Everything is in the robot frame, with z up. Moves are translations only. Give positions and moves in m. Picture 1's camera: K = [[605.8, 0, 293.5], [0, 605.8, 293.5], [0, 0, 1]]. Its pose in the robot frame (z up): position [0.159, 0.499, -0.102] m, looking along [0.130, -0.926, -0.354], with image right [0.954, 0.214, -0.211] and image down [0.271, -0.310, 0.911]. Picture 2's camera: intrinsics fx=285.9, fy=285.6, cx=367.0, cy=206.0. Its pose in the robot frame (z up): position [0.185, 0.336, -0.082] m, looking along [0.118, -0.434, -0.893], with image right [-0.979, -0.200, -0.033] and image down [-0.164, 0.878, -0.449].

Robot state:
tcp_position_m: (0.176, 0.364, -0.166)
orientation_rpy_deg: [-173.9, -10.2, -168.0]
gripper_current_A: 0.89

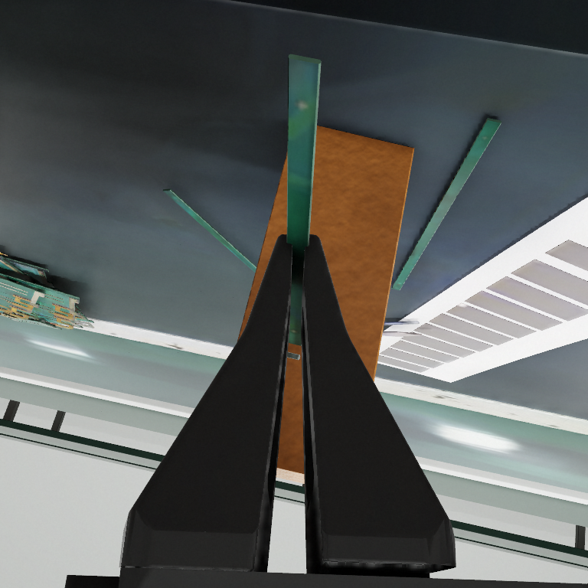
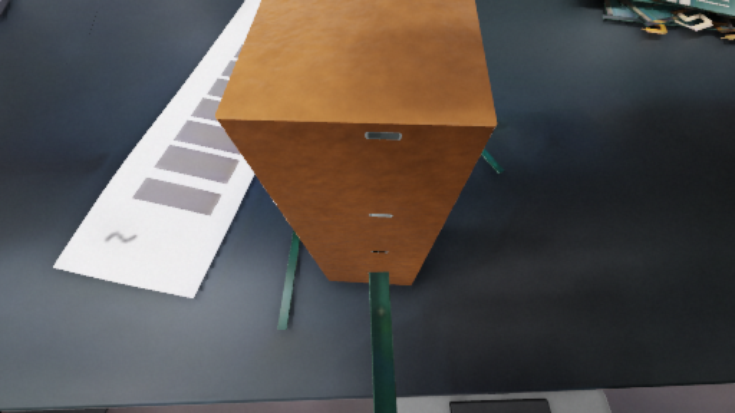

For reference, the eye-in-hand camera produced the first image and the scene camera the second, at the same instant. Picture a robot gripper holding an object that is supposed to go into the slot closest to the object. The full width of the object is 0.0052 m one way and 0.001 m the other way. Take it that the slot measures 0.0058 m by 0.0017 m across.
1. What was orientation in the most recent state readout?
[-173.9, -10.2, -168.0]

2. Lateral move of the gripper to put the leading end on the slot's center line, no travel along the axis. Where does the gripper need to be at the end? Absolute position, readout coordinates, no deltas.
(0.176, 0.364, -0.166)

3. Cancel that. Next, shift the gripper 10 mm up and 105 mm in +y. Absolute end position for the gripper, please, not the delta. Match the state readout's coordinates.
(0.176, 0.469, -0.156)
